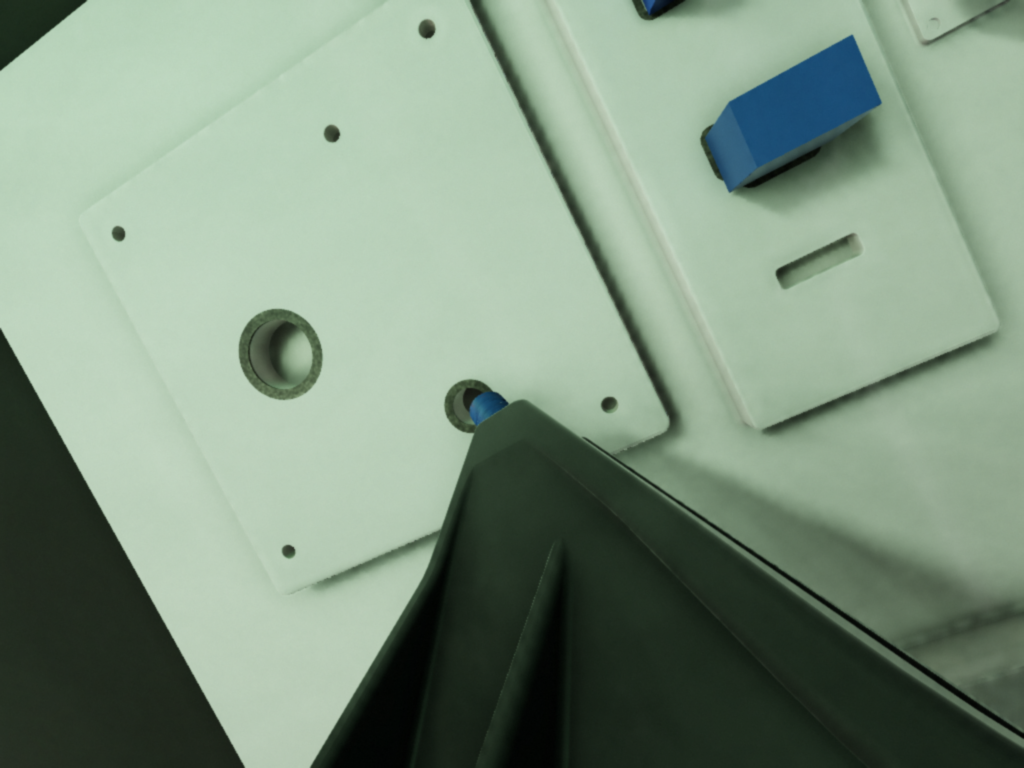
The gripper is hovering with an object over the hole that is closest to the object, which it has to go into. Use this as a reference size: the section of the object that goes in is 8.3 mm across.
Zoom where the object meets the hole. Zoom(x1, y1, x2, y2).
zoom(410, 300, 570, 460)
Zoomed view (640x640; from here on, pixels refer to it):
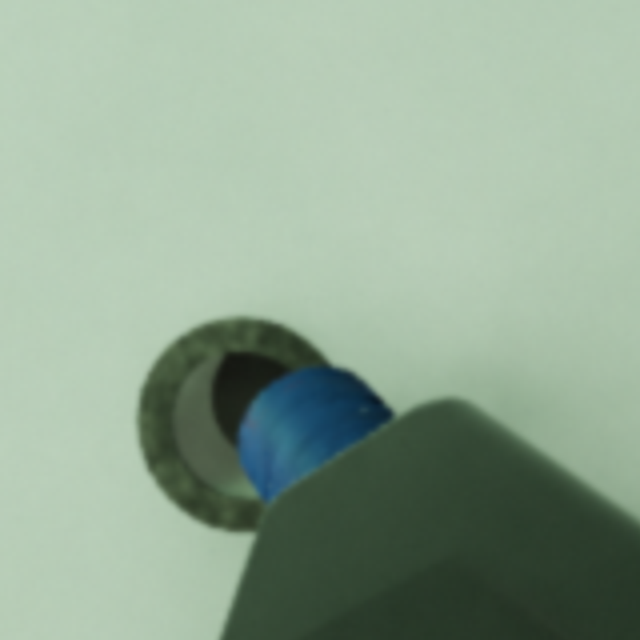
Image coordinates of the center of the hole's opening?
x=243, y=426
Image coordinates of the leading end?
x=308, y=433
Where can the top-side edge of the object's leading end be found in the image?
x=312, y=360
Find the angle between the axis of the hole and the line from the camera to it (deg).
17
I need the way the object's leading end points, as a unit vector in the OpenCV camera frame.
[-0.34, -0.31, 0.89]
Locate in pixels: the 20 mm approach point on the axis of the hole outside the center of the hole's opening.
x=147, y=499
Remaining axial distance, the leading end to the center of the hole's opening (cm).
0.77 cm
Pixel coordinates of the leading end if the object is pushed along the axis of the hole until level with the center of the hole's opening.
x=334, y=409
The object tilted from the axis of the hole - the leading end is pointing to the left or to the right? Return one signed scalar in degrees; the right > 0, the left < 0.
-28
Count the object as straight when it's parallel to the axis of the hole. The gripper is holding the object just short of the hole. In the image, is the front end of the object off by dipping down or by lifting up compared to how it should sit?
up
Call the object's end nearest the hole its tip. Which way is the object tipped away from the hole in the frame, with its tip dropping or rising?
rising
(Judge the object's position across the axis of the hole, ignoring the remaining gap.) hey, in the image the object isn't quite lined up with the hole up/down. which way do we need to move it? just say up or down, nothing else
down
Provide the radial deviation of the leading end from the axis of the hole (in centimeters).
0.55
